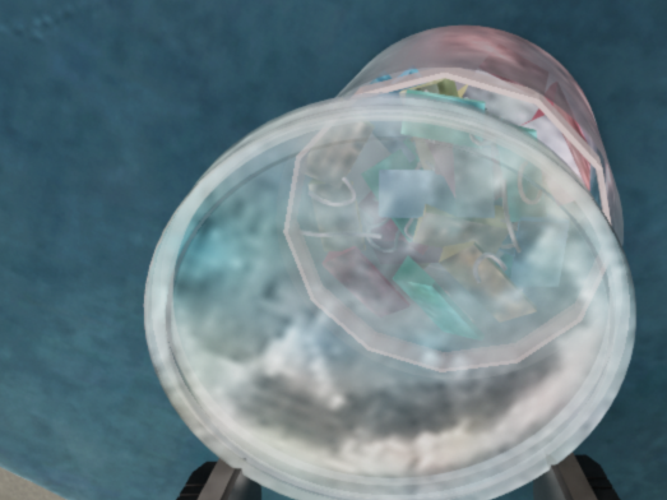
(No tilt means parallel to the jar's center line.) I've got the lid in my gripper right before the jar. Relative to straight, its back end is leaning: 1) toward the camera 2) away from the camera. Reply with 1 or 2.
1
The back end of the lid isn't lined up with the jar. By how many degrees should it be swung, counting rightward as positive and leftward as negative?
-8.9°
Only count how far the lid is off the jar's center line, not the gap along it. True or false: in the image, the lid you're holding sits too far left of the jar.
True
